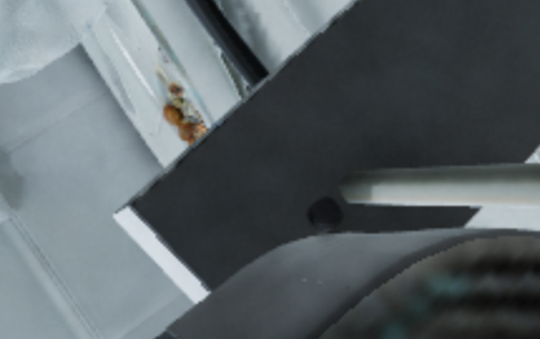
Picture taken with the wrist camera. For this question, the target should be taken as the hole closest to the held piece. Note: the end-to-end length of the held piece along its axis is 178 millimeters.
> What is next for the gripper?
Tilt the held piece's tail end 3° toward the top of the picture, pivoting on its leading end. Move the held piece 3 mm left and 4 mm toward the bottom of the picture. Then push it straight in.
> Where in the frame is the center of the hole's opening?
(325, 215)
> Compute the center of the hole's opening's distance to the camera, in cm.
17.5 cm
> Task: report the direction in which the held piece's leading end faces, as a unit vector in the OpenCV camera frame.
[-0.36, 0.14, 0.92]
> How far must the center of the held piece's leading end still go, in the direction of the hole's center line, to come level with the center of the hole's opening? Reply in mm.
Can't tell exactly from nearly end-on: roughly 2 to 20 mm. A look from the side would settle it.
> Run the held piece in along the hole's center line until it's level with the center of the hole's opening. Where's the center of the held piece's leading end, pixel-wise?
(346, 188)
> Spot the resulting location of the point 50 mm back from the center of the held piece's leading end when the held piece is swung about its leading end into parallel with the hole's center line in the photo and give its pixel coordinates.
(471, 162)
